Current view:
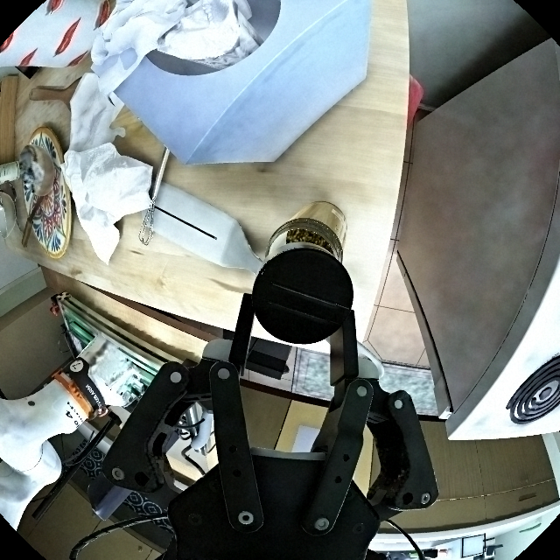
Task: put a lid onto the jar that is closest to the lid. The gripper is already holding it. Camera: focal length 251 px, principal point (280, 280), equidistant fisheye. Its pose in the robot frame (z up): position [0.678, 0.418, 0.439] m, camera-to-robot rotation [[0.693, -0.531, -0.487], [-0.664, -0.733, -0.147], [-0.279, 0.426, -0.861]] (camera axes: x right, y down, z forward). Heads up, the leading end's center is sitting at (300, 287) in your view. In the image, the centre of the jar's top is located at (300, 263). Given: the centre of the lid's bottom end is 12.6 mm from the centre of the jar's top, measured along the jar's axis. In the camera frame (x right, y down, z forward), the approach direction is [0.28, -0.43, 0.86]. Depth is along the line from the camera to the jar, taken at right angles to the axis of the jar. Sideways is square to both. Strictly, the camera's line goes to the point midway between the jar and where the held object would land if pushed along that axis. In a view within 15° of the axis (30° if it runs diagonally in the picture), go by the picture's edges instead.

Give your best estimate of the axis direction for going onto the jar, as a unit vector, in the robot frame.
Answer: [0.00, 0.00, -1.00]
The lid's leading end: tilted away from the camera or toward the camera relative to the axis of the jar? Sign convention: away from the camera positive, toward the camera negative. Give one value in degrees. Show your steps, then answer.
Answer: Leading end at (300, 287)
10 mm back along its center line: (301, 293)
If it were straight, that would be at (296, 296)
The difference has a component of 4.7 px toward the camera
At about 1.69 px/mm, that's 4.7 / 1.69 = 2.8 mm
Its rear end leans asin(2.8 / 10) = 16° that way, so its leading end points away from the camera
Answer: 16
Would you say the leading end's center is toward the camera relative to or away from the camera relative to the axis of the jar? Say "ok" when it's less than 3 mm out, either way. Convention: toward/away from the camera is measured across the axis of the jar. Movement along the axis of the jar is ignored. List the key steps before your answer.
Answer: Leading end at (300, 287), jar at (300, 263)
Gap along the axis ≈ 12.6 mm
Pushed straight on, it lands at (304, 277)
Its miss has a component of 11.0 px away from the camera
Scale that way ≈ 1.55 px/mm
Offset = 11.0 / 1.55 = 7.1 mm
Answer: away
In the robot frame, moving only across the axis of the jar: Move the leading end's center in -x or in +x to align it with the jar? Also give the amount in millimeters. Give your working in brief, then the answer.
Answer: Move right ≈ -5.8 mm, along [0.41, -0.91, 0.00]
Move away from the camera ≈ -7.1 mm, along [-0.91, -0.41, 0.00]
x: -5.8 × 0.41 + -7.1 × -0.91 = 4.1 mm
Answer: +x, 4.1 mm
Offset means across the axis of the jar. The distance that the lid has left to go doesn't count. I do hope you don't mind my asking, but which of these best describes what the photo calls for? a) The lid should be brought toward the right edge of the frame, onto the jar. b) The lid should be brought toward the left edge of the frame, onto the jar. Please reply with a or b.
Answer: b
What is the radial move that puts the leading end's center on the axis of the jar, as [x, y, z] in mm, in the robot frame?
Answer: [4.1, 8.2, 0.0]
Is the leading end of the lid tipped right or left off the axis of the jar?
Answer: left
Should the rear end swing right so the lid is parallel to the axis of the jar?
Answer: no
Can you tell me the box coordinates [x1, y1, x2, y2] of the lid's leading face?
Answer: [255, 241, 344, 327]
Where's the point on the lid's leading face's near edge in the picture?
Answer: (318, 245)
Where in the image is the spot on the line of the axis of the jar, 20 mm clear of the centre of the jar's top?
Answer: (292, 277)
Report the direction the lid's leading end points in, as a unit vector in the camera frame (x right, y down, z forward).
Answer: [-0.01, -0.27, 0.96]
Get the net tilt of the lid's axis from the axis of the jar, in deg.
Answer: 20 degrees
